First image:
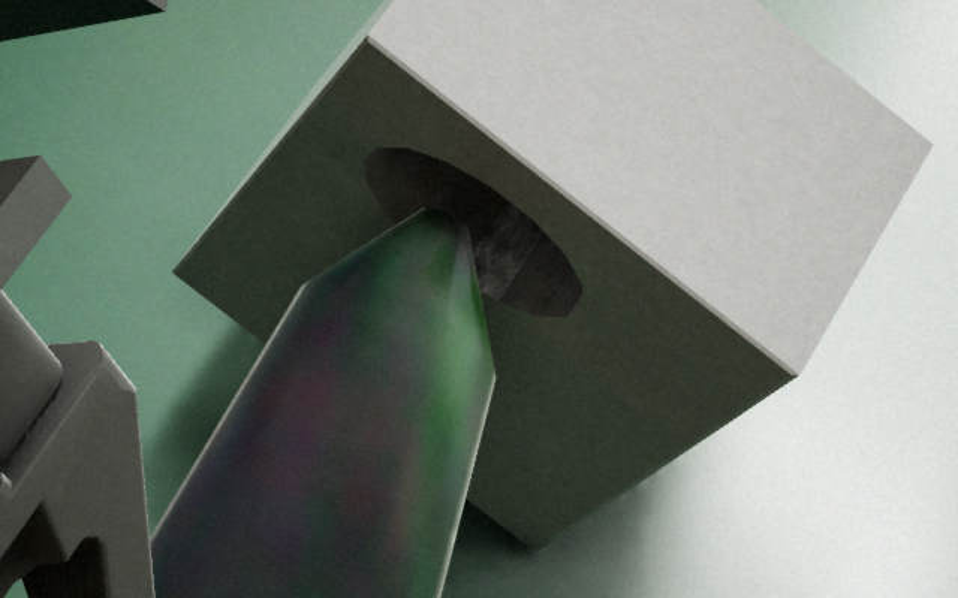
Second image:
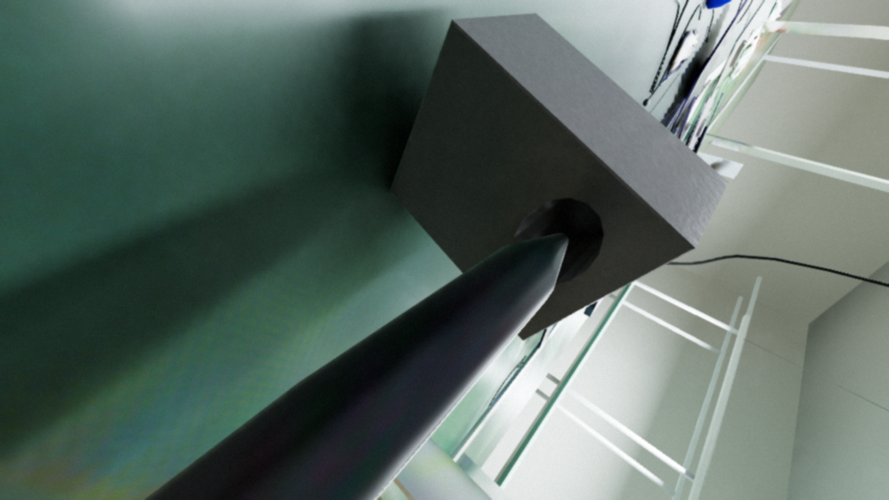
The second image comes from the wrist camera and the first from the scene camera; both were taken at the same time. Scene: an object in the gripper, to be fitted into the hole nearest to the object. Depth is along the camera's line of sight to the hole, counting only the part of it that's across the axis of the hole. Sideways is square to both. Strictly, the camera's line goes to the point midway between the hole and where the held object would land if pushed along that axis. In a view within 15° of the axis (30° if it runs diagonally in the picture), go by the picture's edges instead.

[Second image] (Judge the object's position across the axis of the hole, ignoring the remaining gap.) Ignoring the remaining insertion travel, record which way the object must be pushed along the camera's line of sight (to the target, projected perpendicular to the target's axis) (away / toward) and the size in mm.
Away, 5 mm

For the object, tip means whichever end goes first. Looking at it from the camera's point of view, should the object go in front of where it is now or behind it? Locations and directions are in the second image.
behind

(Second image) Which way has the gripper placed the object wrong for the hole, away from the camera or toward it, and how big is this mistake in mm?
Toward the camera, 5 mm.

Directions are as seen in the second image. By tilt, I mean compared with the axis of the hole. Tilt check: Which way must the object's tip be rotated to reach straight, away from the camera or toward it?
The tip must be rotated 11° away from the camera.

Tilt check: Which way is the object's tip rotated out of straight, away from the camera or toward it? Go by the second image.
The tip is rotated 11° toward the camera.

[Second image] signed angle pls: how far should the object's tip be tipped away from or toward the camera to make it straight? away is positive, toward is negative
+11°
